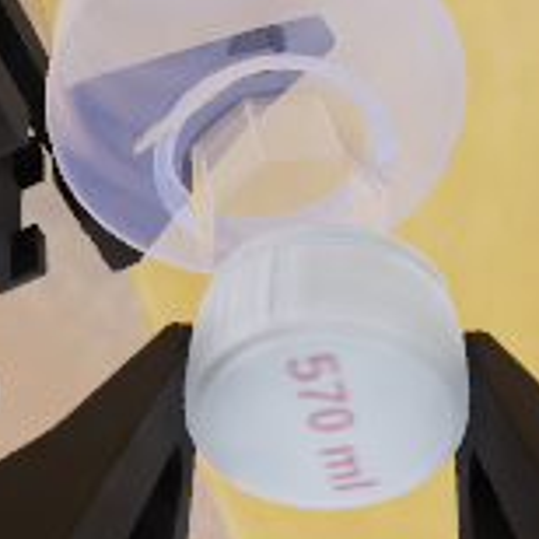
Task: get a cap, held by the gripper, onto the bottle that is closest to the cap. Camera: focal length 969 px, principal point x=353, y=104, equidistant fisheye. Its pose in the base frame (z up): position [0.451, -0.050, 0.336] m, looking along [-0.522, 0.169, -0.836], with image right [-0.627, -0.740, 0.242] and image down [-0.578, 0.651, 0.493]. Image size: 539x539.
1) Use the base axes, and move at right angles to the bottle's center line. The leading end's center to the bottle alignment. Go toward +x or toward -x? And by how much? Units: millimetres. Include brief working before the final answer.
Move to the right ≈ 0.1 mm, along [-0.47, -0.88, 0.00]
Move further from the camera ≈ -3.1 mm, along [-0.88, 0.47, 0.00]
x: 0.1 × -0.47 + -3.1 × -0.88 = 2.7 mm
=> 2.7 mm +x
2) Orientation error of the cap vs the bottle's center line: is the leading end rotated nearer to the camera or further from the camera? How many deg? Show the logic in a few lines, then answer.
If it were straight, the cap would be seen about 45° from end-on
It's seen about 41° from end-on
Its back end leans 45 - 41 = 4° nearer to the camera, so its leading end points further from the camera
=> 4 degrees further
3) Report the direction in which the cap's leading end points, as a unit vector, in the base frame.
[-0.18, -0.15, -0.97]
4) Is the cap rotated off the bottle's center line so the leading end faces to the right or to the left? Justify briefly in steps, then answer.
Leading end at x=327, y=321
10 mm back along its center line: x=327, y=375
If it were straight, that would be at x=346, y=376
The difference has a component of 17.9 px to the left
At about 8.37 px/mm, that's 17.9 / 8.37 = 2.1 mm
Its back end leans asin(2.1 / 10) = 12° that way, so its leading end points to the right
=> right
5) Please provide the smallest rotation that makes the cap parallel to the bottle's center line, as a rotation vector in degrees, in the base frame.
[9, -10, 0]
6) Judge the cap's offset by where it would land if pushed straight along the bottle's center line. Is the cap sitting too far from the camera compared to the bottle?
Yes
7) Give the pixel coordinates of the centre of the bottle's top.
x=297, y=230
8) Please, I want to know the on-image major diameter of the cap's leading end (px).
251
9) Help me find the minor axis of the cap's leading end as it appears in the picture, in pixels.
188
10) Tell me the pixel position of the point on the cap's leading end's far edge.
x=354, y=405
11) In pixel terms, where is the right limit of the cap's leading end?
x=451, y=297
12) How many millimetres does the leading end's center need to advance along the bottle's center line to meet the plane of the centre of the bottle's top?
15.5 mm
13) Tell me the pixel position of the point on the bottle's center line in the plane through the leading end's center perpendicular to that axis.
x=322, y=304
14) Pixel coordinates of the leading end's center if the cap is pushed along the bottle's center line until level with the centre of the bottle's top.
x=302, y=246
